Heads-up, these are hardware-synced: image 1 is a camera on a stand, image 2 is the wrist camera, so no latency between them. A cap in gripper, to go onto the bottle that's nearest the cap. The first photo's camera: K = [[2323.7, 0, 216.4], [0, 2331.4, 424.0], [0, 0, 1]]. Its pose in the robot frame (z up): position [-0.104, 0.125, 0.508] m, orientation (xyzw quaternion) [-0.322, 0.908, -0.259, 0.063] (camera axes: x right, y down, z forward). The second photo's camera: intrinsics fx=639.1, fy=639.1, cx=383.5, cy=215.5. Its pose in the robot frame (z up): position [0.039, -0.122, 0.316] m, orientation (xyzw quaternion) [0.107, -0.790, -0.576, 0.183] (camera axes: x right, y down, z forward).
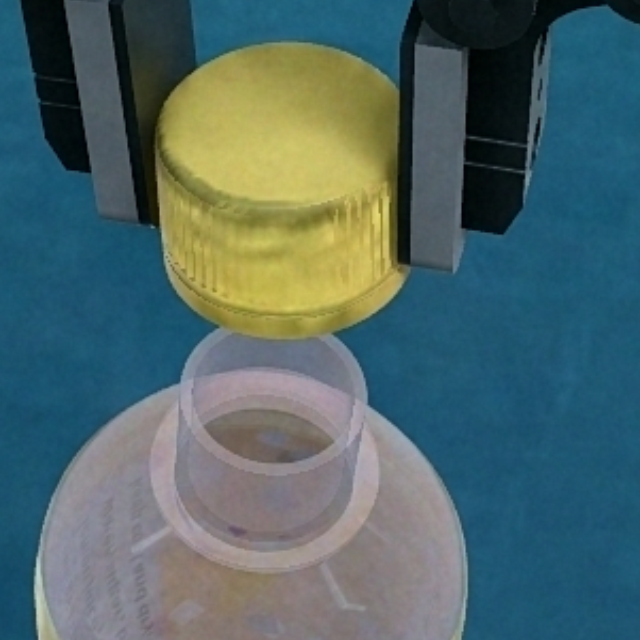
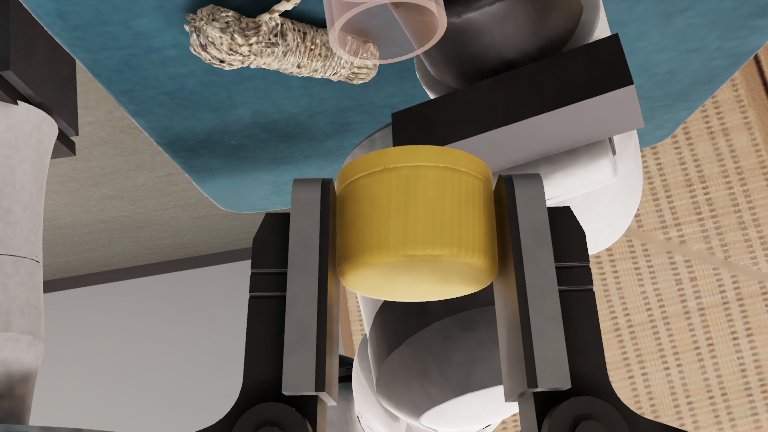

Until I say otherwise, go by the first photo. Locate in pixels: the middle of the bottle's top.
(273,392)

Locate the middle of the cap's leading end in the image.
(289,245)

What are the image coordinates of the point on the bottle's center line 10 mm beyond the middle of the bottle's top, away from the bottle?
(279,352)

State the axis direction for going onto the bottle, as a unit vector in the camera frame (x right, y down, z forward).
[-0.05, 0.51, 0.86]

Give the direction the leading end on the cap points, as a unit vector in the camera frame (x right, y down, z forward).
[0.06, 0.64, 0.76]

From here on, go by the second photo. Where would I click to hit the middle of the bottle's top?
(388,33)

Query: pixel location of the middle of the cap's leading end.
(413,183)

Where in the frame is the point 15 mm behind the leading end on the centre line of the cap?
(416,255)

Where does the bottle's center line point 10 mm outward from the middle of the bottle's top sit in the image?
(396,75)

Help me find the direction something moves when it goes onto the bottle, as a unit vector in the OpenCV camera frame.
[-0.17, -0.95, 0.27]

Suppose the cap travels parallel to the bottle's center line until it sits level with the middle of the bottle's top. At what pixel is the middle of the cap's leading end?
(385,34)

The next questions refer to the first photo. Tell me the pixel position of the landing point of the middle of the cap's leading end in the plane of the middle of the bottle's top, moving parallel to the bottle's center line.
(269,391)

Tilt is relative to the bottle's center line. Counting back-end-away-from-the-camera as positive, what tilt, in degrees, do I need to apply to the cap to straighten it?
-8.4 degrees

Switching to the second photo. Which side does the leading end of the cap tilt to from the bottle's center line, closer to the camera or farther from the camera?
farther
